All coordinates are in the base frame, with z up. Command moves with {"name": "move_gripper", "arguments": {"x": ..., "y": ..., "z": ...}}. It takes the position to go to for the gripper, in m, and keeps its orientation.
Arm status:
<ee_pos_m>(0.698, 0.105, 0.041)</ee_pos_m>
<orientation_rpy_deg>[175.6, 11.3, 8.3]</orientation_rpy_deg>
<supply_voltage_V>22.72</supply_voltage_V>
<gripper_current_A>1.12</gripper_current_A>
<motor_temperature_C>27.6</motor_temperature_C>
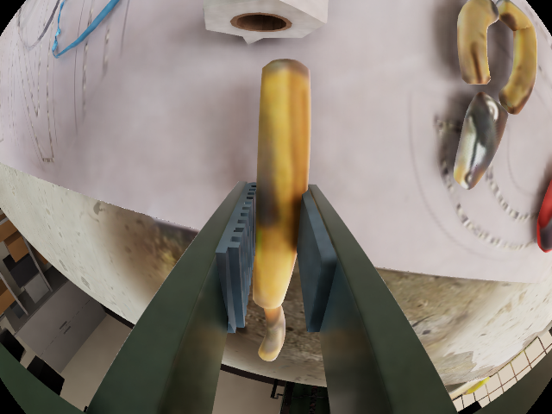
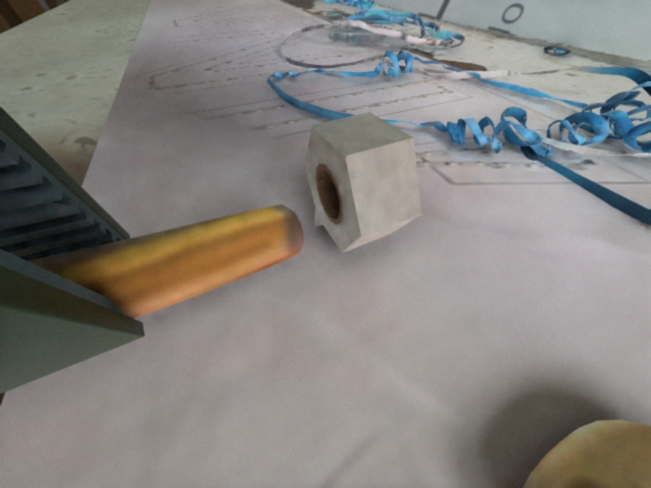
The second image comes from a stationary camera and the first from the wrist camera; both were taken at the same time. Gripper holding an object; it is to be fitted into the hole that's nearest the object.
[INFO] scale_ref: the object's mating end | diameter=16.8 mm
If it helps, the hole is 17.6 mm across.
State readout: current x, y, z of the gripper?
(0.698, 0.105, 0.041)
